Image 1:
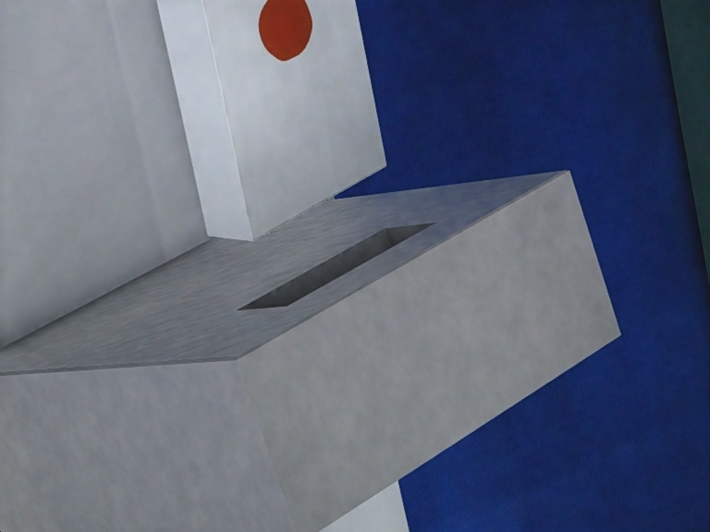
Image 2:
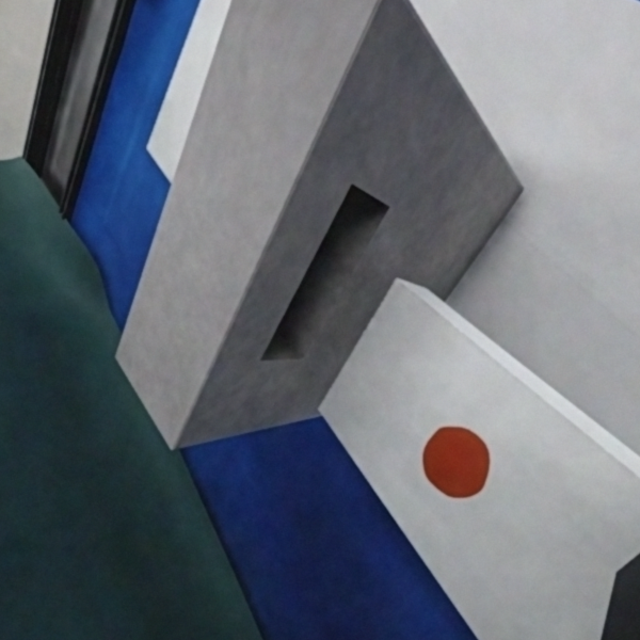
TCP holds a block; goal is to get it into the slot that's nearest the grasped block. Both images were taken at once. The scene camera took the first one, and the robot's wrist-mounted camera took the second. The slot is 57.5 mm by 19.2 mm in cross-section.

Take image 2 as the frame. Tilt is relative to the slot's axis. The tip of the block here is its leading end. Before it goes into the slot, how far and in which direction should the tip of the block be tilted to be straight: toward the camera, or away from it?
10° toward the camera
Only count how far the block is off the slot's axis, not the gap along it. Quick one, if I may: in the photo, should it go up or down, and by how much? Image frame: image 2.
Up, 5.3 mm
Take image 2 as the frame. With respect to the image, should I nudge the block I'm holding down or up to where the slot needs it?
up
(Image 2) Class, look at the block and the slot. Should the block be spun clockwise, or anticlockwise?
clockwise
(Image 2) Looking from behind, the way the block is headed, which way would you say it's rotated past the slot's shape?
Counterclockwise.
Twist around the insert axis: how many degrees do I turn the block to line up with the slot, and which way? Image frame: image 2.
2°, clockwise
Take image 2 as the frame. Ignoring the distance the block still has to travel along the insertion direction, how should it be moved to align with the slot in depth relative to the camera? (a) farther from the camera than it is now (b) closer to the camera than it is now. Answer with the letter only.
b
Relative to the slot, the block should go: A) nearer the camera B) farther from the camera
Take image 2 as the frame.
A
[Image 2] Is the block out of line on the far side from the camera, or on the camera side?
On the far side from the camera, 25.1 mm.
